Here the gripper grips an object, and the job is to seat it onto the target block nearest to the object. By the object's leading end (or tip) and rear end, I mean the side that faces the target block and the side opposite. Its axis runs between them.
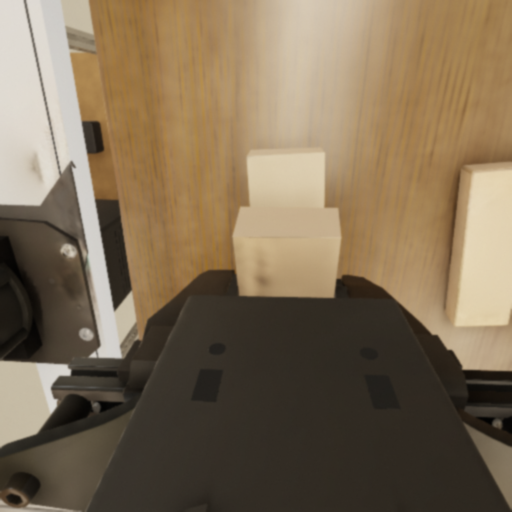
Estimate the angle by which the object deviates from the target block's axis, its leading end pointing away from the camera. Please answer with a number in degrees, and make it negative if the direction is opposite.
-15
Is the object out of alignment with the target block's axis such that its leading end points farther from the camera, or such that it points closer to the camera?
closer
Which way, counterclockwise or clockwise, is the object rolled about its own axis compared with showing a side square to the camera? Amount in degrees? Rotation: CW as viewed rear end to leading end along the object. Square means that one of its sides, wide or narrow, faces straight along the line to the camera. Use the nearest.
0 degrees
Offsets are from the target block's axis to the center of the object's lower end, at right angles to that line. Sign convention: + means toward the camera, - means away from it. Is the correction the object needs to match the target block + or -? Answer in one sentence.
The correction is +.
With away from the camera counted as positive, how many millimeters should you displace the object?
-7.8 mm
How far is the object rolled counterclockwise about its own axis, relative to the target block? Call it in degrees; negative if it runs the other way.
-2
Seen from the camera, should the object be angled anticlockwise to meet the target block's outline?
Yes
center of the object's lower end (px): (286, 283)
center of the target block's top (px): (287, 230)
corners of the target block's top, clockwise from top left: (245, 155), (326, 151), (323, 295), (255, 296)
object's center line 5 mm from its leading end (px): (285, 294)
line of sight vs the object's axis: 43 degrees
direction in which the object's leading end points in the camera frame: [0.07, -0.63, 0.77]
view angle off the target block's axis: 19 degrees
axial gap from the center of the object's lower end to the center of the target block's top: 32.2 mm
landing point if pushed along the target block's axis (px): (286, 247)
